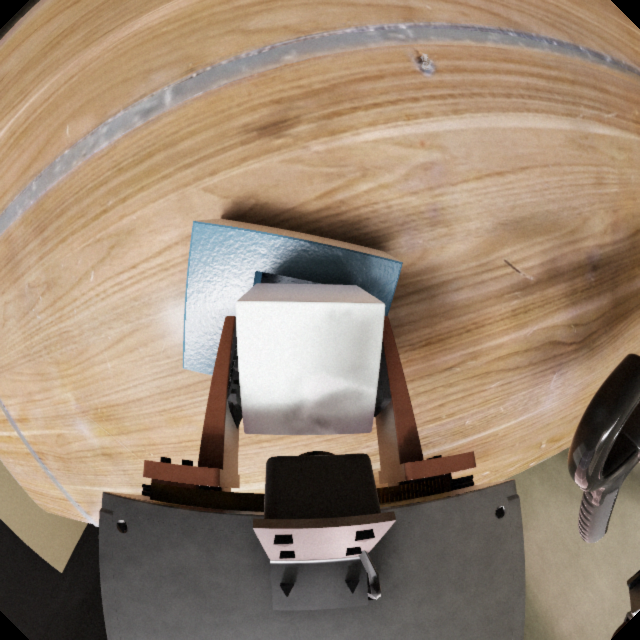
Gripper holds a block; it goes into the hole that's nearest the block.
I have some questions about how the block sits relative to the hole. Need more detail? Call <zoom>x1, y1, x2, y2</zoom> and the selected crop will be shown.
<zoom>180, 200, 390, 410</zoom>
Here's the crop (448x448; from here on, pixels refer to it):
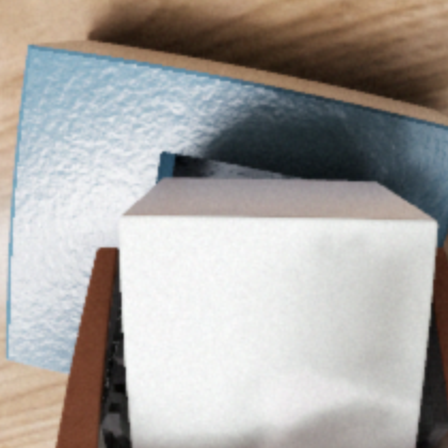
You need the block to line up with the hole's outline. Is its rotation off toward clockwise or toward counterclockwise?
It's off toward counterclockwise.
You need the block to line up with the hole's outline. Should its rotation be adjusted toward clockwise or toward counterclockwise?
It should be adjusted toward clockwise.
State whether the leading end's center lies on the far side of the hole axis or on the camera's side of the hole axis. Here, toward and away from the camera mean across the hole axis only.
Camera's side
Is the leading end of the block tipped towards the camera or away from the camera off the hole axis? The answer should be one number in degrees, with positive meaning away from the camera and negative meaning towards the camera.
7
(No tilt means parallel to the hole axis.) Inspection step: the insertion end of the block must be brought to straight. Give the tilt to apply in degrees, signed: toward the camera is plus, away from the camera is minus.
7°
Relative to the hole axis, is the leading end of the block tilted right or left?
Left
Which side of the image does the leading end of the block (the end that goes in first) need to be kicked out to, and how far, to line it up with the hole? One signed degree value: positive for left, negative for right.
-2°
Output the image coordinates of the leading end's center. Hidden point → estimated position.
(267, 288)
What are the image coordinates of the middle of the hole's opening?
(249, 279)
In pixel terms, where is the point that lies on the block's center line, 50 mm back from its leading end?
(276, 371)
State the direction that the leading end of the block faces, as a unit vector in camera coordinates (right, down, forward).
[-0.08, -0.24, 0.97]
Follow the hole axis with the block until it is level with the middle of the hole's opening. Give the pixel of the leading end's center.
(268, 276)
